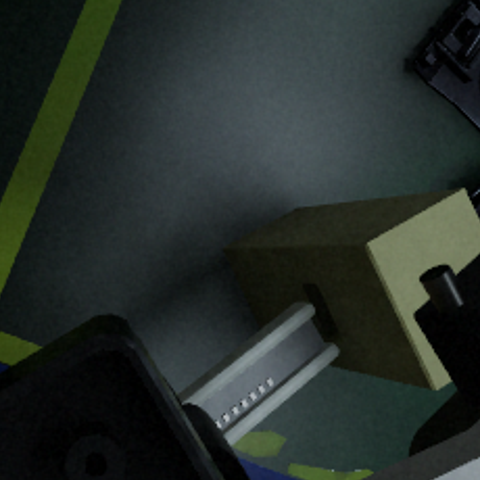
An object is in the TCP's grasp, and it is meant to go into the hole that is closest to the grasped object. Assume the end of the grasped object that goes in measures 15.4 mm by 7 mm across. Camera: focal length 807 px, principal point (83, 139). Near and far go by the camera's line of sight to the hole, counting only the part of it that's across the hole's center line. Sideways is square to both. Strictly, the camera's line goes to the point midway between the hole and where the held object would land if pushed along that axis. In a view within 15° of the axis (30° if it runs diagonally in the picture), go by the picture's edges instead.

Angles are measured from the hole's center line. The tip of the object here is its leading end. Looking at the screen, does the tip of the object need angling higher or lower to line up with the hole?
Lower
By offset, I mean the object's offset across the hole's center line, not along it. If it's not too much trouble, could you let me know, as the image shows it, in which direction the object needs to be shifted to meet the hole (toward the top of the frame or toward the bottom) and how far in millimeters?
Toward the top of the frame, 2.6 mm
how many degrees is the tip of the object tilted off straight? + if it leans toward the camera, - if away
-4°
